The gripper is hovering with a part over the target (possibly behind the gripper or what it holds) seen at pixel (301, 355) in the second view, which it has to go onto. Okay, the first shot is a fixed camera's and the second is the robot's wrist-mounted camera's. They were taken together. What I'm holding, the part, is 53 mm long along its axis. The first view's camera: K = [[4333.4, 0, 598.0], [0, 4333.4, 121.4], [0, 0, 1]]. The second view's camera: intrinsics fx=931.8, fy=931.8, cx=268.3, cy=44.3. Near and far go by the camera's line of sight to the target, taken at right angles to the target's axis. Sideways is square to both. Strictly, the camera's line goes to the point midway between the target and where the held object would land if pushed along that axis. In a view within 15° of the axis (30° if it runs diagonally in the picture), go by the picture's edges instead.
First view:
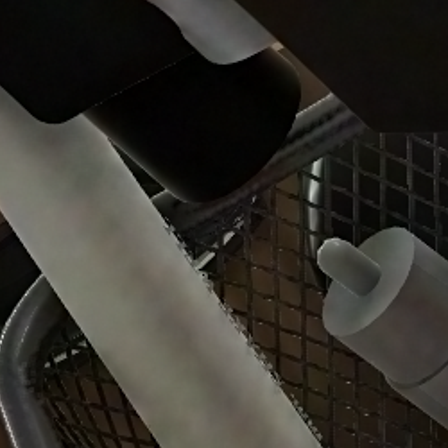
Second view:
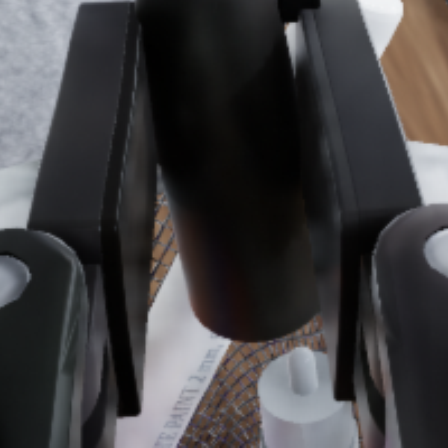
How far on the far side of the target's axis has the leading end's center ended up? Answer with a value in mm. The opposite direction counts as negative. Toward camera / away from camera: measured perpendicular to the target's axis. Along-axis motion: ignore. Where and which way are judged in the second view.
-1
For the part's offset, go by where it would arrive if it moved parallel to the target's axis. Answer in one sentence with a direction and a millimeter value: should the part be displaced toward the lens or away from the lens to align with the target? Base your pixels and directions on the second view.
It should be displaced 1 mm away from the lens.
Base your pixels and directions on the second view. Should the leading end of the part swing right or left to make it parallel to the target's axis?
Left
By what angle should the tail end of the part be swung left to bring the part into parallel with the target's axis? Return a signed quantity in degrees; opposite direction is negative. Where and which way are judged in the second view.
-6
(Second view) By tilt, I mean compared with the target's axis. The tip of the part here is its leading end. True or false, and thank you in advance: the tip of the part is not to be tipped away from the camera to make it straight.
False
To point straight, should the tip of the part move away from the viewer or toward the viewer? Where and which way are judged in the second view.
away
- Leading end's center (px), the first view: [234, 131]
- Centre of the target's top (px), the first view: [328, 245]
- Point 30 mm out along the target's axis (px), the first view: [207, 51]
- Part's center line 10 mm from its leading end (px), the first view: [172, 77]
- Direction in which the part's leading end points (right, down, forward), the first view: [0.60, 0.56, 0.58]
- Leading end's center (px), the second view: [259, 285]
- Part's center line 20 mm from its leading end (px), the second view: [237, 169]
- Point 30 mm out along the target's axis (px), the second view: [304, 248]
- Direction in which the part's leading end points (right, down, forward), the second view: [0.13, 0.83, 0.55]
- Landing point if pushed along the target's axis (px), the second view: [262, 364]
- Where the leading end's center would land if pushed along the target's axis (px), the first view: [329, 281]
